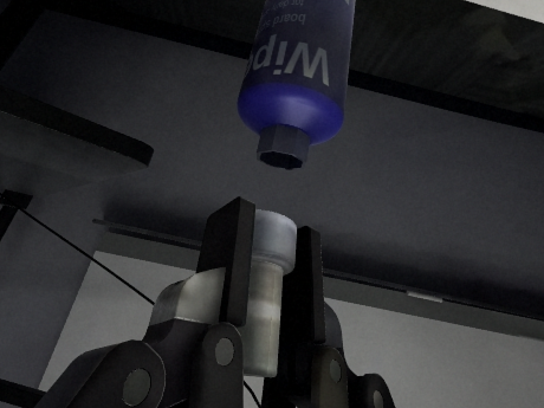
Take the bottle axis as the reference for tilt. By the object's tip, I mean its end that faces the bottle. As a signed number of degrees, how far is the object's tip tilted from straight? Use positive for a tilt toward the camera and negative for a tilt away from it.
-16°
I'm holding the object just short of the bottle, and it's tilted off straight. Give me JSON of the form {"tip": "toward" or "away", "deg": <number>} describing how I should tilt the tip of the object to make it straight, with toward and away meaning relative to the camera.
{"tip": "toward", "deg": 16}
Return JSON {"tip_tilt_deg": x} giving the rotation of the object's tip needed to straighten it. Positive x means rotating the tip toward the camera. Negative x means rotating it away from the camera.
{"tip_tilt_deg": 16}
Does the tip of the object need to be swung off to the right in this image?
Yes.
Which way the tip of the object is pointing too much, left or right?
It points too much to the left.
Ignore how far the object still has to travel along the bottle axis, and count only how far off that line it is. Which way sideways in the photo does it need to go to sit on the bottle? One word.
right
